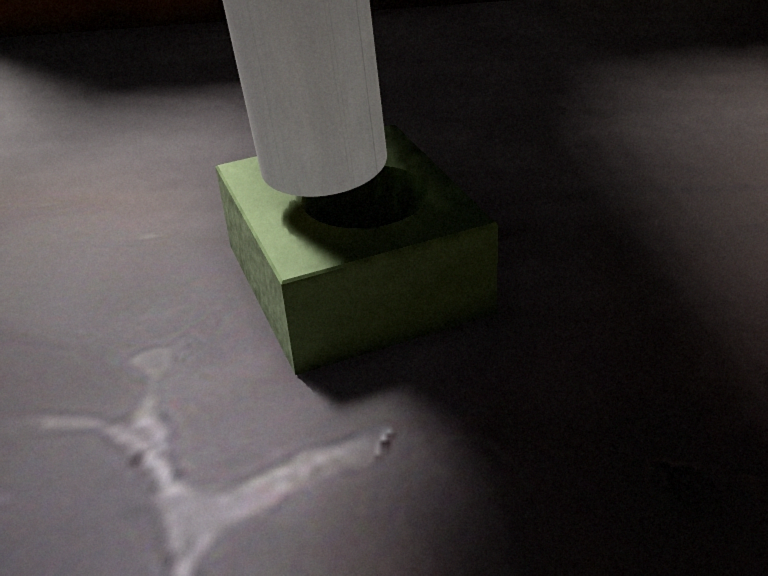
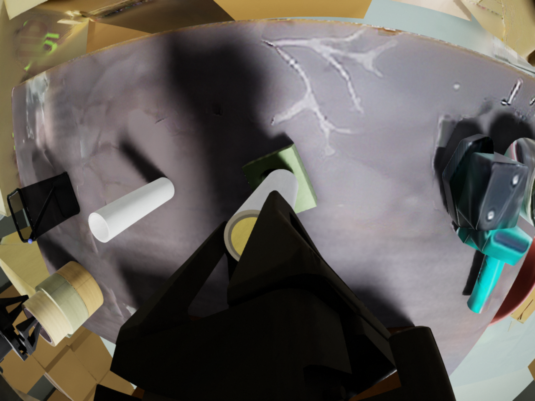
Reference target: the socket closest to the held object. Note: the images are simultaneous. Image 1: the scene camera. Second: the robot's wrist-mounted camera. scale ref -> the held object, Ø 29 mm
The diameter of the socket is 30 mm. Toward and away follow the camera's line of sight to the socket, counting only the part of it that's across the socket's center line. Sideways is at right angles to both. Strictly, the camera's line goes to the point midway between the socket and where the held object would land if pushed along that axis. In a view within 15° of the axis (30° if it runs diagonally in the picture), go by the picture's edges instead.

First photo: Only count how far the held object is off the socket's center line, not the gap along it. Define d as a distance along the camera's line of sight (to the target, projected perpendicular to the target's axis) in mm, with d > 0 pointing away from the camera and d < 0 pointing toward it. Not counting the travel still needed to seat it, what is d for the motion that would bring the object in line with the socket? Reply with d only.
2

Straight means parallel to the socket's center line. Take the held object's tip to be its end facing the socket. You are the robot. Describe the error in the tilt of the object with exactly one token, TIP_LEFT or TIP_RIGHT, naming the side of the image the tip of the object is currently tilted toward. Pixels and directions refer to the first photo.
TIP_RIGHT

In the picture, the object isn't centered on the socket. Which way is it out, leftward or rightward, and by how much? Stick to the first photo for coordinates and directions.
Leftward, 9 mm

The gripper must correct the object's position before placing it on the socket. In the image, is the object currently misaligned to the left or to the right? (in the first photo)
To the left

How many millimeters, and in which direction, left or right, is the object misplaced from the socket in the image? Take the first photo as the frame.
9 mm, left

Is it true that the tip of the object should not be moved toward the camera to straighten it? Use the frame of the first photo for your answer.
No

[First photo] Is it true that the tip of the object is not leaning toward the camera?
Yes

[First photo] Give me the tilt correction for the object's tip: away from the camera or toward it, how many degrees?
Toward the camera, 3.6°
